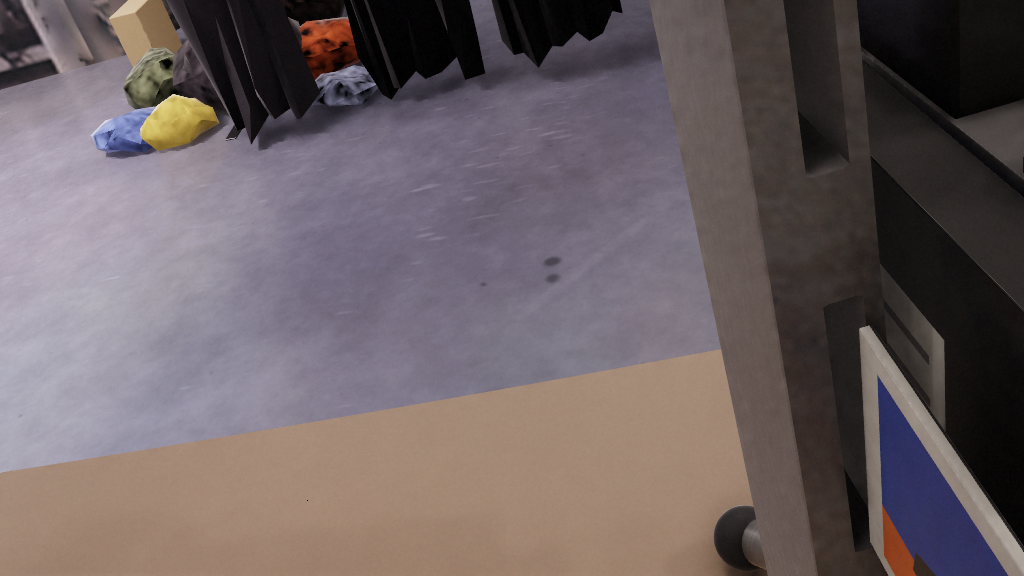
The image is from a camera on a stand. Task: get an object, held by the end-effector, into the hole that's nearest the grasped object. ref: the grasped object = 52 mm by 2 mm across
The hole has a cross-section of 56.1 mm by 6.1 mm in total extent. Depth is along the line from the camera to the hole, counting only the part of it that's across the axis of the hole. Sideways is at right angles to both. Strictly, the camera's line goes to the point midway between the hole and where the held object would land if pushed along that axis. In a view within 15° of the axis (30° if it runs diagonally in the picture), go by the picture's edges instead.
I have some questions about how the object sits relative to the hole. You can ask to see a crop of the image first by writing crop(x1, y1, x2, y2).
crop(560, 126, 1010, 576)
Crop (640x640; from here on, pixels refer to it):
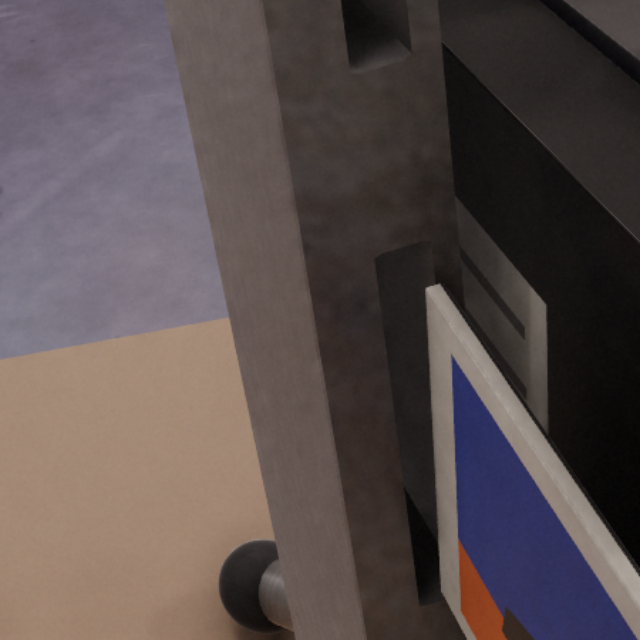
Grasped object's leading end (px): (441, 450)
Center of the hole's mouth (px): (424, 440)
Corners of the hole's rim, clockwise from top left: (374, 256), (430, 238), (466, 593), (419, 607)
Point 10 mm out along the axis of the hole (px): (463, 500)
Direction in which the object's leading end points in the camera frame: [-0.15, -0.60, 0.78]
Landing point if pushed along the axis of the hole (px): (427, 429)
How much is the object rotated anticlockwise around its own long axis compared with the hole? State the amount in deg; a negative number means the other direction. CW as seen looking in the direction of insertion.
0
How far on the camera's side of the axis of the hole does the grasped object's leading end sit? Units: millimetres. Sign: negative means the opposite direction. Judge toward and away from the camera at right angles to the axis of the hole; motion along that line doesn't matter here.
1.3
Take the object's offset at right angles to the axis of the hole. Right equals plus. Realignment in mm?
-0.9 mm
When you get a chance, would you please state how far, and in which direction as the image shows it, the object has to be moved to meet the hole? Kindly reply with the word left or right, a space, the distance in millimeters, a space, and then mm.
left 0.9 mm
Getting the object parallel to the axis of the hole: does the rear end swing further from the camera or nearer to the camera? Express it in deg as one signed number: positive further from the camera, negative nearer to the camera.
-5
